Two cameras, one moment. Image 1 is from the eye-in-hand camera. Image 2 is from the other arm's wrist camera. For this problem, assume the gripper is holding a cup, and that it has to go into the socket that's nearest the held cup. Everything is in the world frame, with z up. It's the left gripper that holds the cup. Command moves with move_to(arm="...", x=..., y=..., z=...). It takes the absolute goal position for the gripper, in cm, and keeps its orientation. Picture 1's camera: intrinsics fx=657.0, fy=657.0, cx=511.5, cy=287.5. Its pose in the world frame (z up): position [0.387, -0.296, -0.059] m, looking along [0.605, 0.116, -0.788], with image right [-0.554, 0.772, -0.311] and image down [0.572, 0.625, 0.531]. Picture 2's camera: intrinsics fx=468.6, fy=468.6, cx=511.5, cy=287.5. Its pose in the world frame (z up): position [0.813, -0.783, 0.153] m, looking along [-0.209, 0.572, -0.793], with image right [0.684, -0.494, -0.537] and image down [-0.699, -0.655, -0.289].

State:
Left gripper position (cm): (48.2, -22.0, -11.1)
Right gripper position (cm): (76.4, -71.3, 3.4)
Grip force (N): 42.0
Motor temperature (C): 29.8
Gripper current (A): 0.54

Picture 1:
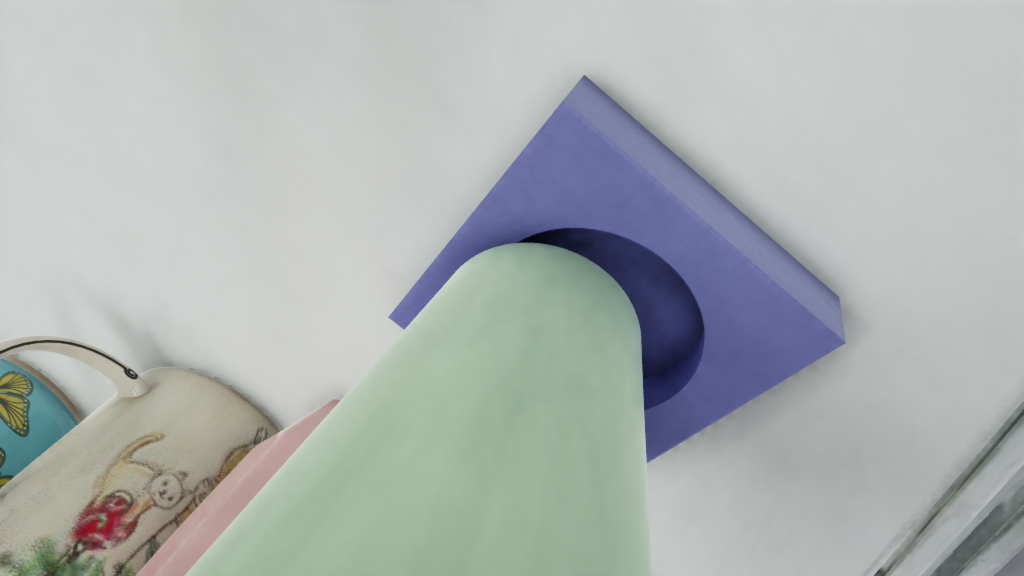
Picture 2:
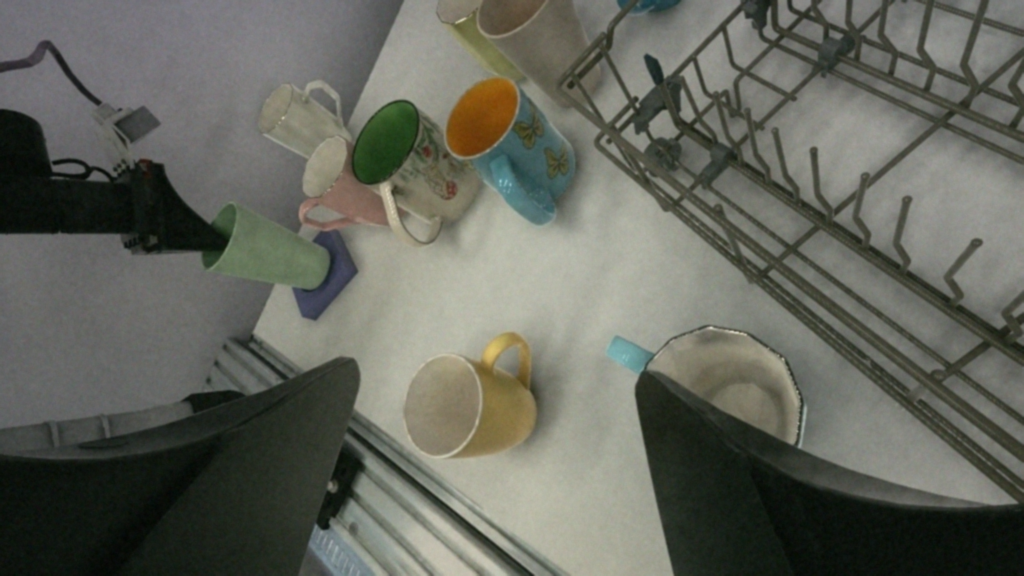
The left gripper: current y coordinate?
-22.0 cm
